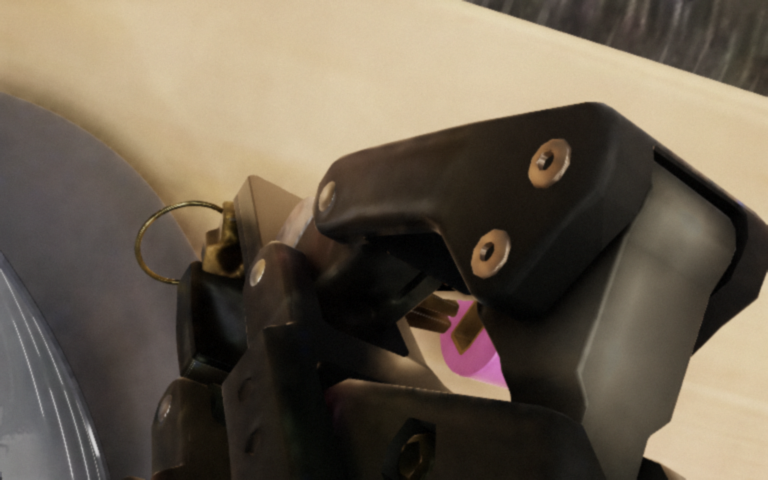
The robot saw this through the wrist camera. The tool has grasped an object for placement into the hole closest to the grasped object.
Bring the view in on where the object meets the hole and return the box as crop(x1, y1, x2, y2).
crop(380, 230, 530, 380)
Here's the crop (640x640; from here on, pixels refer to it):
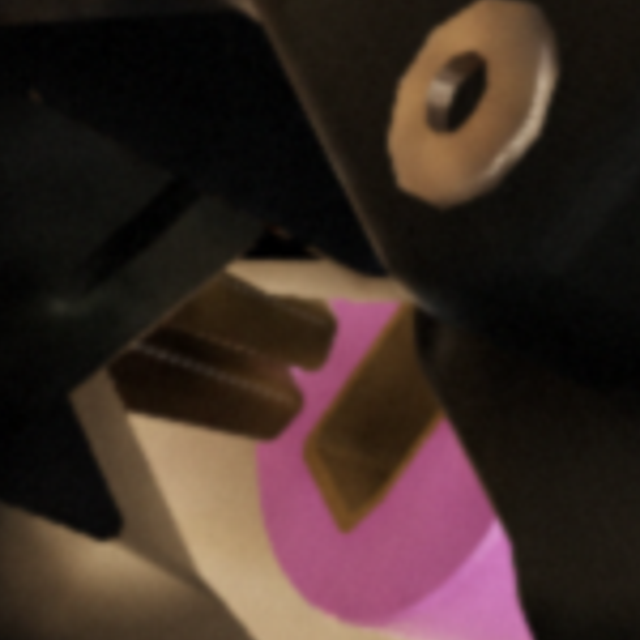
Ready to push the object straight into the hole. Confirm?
Not yet. Turn the object 2.2° counterclockwise, as seen from its rear end. Shift the object 2 mm away from the camera. Then guide it straight in.
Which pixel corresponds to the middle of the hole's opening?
x=395, y=396
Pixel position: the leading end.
x=304, y=363
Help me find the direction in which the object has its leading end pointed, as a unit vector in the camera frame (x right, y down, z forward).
[0.83, 0.31, 0.46]
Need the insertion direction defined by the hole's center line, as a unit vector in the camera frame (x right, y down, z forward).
[0.83, 0.30, 0.47]
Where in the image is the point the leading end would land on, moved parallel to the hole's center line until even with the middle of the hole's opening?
x=418, y=401
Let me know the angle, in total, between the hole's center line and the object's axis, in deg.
0.6°
